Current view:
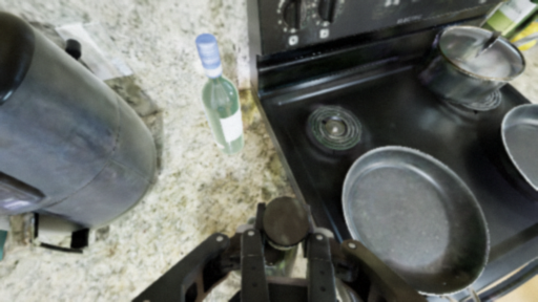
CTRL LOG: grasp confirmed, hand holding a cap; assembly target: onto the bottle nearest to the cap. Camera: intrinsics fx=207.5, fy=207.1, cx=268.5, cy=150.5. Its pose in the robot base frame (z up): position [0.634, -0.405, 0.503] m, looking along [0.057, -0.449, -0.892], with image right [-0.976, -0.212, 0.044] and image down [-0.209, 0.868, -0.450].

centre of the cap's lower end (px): (283, 228)
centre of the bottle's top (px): (271, 249)
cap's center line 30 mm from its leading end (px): (285, 221)
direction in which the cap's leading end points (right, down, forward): [0.01, 0.47, 0.88]
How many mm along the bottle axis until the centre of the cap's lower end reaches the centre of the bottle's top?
Can't tell exactly when looking along the axis: probably 12 to 33 mm. A side view would settle it.
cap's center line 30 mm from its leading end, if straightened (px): (287, 222)
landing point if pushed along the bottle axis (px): (279, 231)
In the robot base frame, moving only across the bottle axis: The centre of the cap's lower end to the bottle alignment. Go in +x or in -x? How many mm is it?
+x, 4.2 mm
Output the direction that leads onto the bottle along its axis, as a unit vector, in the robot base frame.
[0.00, 0.00, -1.00]
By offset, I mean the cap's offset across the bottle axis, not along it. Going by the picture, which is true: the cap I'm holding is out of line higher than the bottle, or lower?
higher
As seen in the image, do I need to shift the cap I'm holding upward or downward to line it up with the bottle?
downward
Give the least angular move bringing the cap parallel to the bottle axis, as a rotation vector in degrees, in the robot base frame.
[-1, -3, 0]
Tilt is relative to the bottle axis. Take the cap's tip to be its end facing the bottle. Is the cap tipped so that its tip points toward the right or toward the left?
Its tip points toward the right.
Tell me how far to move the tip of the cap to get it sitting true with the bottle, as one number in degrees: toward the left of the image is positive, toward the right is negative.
3°
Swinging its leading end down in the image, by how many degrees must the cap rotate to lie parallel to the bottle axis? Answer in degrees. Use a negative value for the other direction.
-1
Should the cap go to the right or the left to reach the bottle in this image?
The left
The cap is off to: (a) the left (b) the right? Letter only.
b
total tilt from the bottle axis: 3 degrees
